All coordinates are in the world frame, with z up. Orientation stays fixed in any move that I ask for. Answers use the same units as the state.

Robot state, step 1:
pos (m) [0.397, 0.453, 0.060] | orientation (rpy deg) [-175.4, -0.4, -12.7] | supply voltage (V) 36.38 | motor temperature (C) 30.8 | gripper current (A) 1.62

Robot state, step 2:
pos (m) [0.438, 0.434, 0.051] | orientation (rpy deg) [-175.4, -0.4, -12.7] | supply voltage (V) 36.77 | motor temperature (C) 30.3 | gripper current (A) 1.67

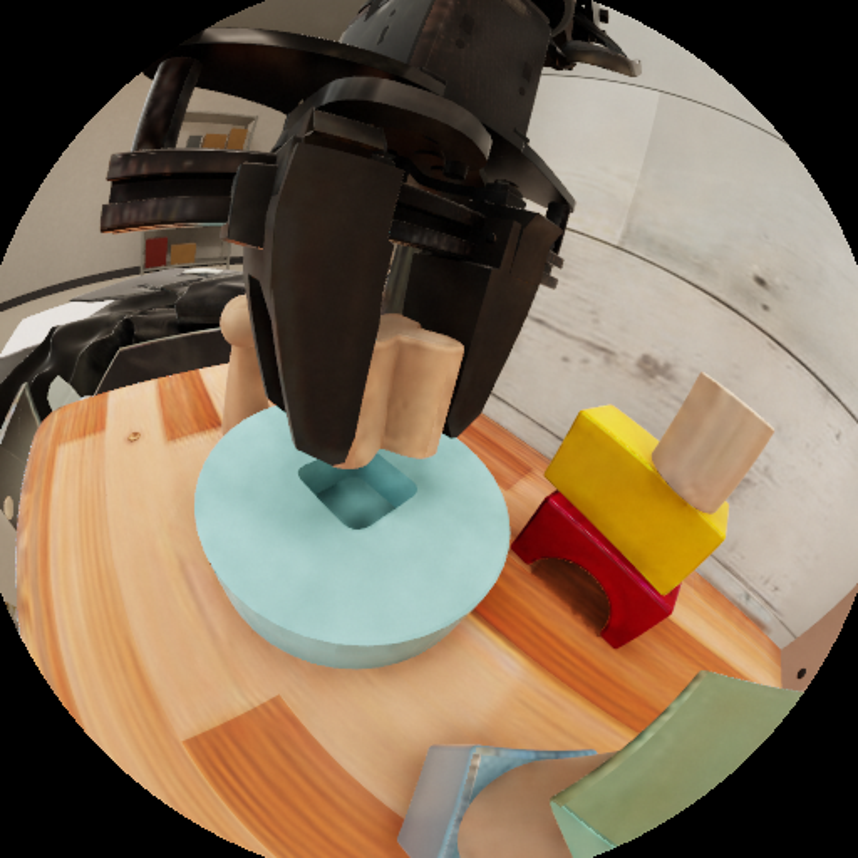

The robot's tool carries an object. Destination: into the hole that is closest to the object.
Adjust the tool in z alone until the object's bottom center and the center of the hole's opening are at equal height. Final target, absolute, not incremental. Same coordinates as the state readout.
[0.438, 0.434, 0.031]

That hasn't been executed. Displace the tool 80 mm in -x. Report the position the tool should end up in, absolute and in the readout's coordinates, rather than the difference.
[0.358, 0.434, 0.051]

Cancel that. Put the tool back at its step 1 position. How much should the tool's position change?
[-0.041, 0.019, 0.009]
